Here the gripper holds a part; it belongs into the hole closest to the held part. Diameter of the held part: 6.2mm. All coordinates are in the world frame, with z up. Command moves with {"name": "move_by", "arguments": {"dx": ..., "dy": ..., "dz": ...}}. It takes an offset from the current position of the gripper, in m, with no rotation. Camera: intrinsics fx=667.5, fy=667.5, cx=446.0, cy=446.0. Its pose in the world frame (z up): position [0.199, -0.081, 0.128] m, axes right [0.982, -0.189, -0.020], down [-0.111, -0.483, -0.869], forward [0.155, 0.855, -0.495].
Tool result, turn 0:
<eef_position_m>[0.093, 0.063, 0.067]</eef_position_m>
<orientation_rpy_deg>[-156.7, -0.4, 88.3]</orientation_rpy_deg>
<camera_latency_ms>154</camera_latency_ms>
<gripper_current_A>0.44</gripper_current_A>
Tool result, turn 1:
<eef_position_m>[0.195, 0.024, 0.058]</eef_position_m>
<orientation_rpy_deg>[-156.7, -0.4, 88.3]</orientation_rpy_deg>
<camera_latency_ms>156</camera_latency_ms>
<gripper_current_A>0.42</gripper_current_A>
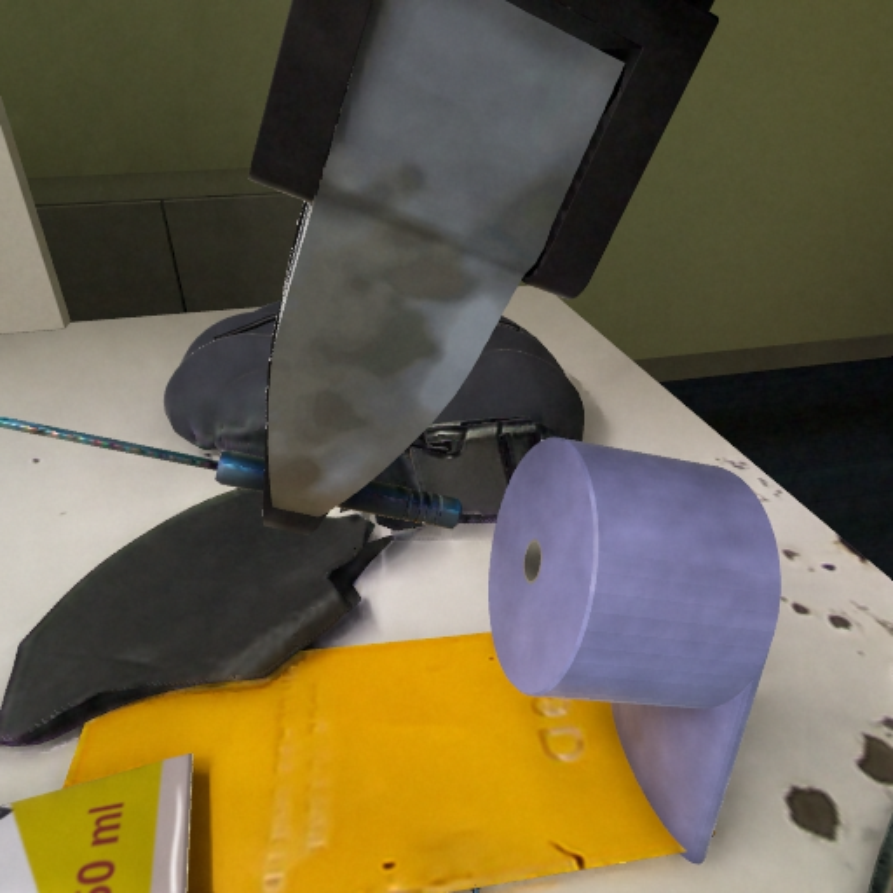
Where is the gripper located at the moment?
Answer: [0.195, 0.024, 0.058]

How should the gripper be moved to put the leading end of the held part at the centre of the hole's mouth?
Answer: {"name": "move_by", "arguments": {"dx": 0.013, "dy": -0.008, "dz": -0.008}}

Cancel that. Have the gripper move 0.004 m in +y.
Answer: {"name": "move_by", "arguments": {"dx": 0.000, "dy": 0.004, "dz": 0.000}}

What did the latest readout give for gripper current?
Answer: 0.42 A
